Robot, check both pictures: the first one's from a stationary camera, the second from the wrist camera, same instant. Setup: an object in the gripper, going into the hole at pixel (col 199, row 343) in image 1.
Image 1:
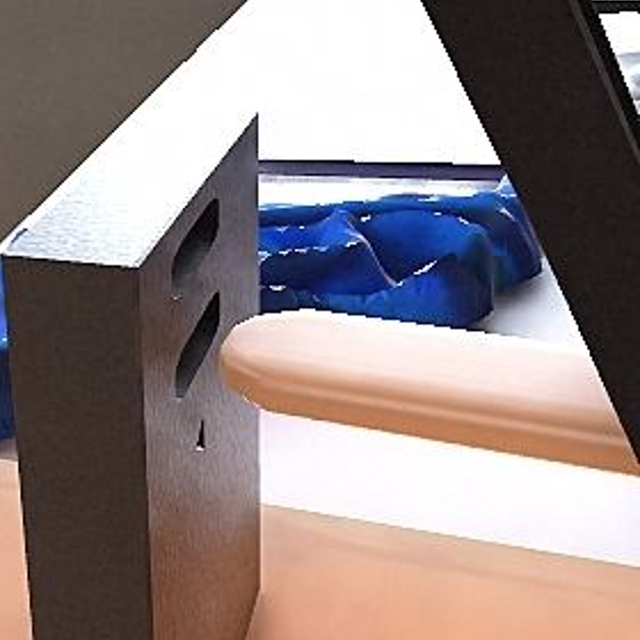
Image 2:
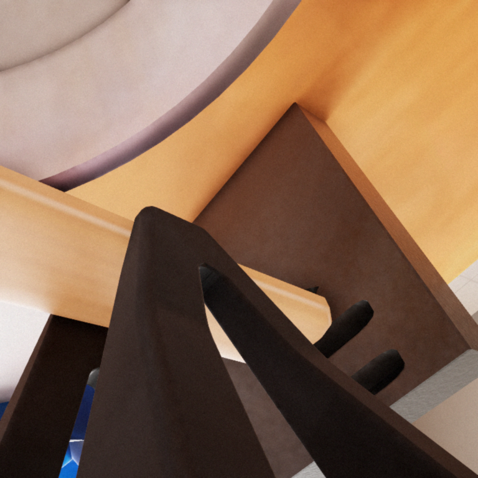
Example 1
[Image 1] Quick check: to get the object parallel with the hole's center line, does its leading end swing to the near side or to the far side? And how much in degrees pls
near side, 4°
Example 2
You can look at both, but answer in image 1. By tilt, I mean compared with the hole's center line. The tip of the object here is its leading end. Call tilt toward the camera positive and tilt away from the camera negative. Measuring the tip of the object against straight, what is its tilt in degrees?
-4°
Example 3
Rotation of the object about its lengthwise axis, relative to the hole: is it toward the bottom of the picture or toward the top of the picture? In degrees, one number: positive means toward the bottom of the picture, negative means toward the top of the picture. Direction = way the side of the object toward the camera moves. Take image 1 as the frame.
-2
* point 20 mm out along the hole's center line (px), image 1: [359, 364]
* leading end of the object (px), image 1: [228, 348]
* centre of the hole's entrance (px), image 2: [332, 338]
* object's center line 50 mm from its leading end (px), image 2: [152, 294]
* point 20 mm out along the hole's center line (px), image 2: [277, 323]
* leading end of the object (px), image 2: [308, 338]
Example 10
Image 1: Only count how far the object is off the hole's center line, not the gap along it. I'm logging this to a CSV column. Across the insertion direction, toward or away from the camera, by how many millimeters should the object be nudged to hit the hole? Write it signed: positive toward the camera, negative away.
5
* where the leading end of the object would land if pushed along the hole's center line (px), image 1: [207, 345]
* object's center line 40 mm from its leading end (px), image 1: [573, 391]
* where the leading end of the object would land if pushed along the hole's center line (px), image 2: [315, 340]
